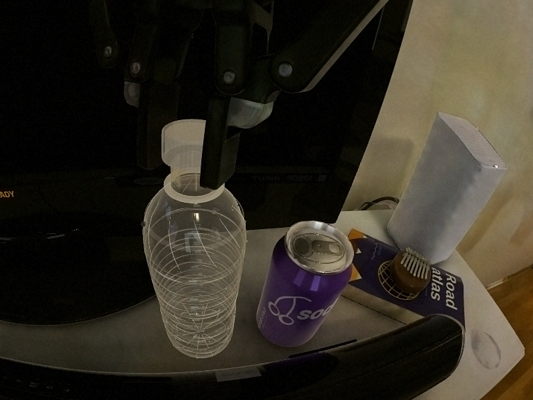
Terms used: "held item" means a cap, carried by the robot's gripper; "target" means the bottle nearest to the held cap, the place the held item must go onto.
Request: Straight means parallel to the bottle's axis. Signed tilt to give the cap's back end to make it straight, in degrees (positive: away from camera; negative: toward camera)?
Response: -1.9°

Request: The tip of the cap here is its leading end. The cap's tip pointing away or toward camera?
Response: toward

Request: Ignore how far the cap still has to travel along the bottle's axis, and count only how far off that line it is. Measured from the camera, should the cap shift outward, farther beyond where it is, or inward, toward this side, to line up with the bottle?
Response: Outward

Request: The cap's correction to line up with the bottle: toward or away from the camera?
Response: Away
